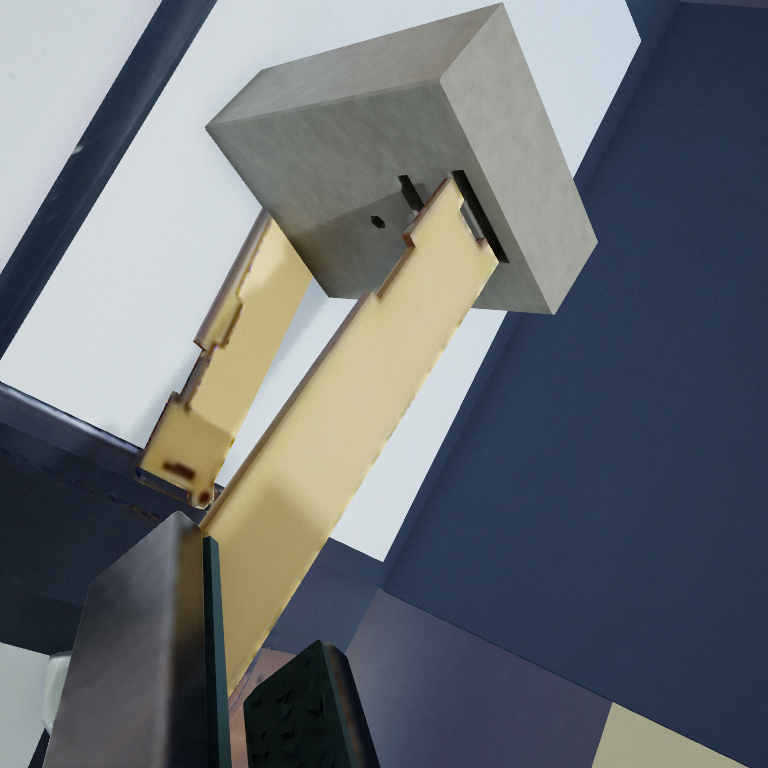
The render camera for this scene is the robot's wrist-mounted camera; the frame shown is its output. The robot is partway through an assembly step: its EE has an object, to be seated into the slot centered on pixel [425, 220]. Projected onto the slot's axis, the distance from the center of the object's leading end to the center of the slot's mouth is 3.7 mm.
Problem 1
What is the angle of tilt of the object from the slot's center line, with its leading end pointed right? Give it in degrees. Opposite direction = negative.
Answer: -1
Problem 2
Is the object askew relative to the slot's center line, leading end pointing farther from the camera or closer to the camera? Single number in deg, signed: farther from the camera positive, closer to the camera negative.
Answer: 1
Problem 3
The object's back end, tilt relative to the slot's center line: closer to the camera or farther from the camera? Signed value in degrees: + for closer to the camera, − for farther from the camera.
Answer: 1
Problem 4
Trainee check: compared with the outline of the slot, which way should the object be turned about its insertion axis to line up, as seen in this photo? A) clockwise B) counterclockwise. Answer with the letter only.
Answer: A
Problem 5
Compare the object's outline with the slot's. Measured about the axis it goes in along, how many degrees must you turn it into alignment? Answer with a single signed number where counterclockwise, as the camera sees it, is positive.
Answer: -2 degrees
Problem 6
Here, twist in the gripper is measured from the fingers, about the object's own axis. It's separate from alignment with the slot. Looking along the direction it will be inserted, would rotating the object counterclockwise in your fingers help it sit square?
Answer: Yes
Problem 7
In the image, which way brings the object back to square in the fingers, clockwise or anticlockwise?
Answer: anticlockwise
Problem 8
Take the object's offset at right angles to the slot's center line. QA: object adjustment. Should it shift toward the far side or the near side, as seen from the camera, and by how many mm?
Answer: Far side, 16.1 mm
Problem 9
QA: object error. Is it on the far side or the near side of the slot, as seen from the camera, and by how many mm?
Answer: Near side, 16.1 mm
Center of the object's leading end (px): (473,221)
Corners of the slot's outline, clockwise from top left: (392,176), (407,174), (456,262), (441,261)
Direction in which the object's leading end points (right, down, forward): [0.50, -0.77, 0.40]
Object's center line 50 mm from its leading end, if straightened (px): (355,387)
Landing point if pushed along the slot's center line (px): (480,210)
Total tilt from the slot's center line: 1°
